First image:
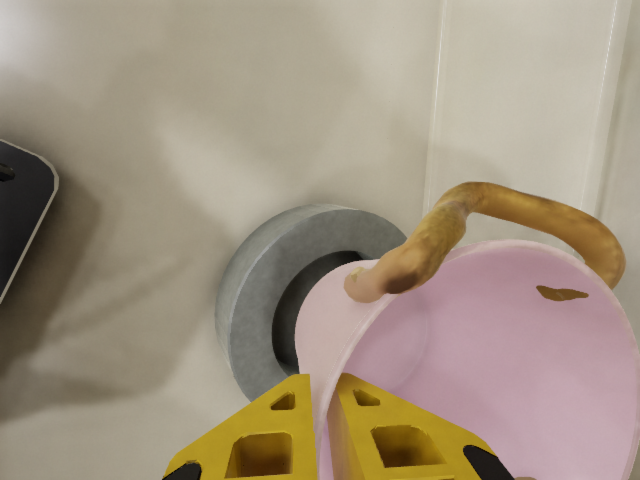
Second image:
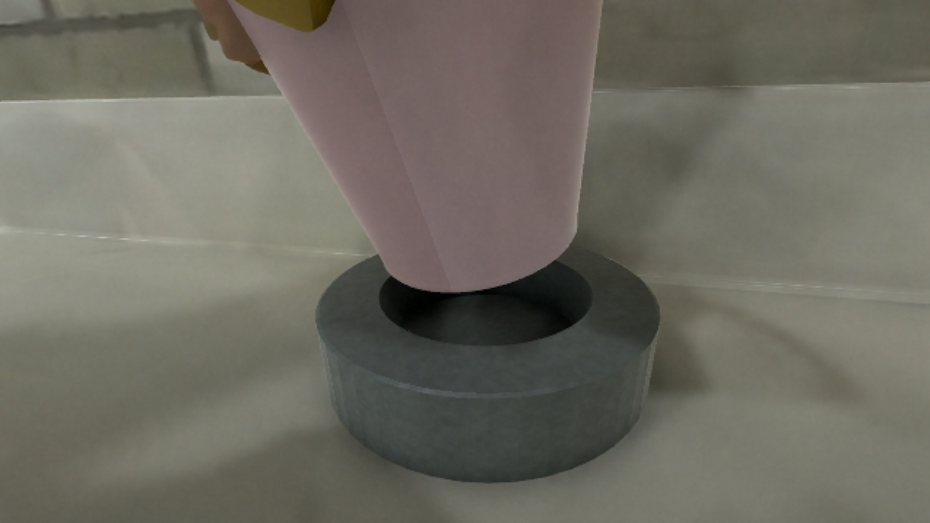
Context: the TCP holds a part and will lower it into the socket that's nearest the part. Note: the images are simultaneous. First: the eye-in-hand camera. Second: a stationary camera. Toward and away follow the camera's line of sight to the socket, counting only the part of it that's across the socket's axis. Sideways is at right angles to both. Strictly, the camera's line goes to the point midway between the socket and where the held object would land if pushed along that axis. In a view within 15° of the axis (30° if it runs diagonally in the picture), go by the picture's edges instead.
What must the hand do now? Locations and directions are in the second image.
Tilt the part's tail end 10° right and 9° to the far side, pivoting on its leading end. Move the part 2.2 mm right and 2.4 mm to the near side. Then guide it straight in.

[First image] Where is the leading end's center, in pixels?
[364, 330]

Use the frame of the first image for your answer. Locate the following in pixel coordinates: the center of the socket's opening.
[340, 321]

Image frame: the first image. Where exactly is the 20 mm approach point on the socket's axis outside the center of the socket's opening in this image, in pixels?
[360, 336]

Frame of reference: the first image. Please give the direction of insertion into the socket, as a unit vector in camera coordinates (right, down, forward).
[-0.46, -0.19, 0.87]

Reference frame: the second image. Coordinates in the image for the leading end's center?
[477, 234]

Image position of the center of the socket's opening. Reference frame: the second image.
[484, 286]

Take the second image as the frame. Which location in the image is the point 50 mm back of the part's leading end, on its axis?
[446, 89]

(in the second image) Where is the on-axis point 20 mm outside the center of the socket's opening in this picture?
[483, 236]

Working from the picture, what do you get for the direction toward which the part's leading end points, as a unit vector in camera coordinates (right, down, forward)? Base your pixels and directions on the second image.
[0.20, 0.83, 0.52]

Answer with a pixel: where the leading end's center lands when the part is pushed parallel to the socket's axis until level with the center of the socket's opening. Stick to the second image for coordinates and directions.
[478, 284]

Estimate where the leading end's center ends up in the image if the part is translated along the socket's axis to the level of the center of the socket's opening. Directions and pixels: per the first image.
[343, 315]

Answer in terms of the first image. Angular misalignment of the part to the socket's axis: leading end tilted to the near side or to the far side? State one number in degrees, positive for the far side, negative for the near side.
+14

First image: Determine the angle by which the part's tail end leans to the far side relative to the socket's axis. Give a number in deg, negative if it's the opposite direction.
-14
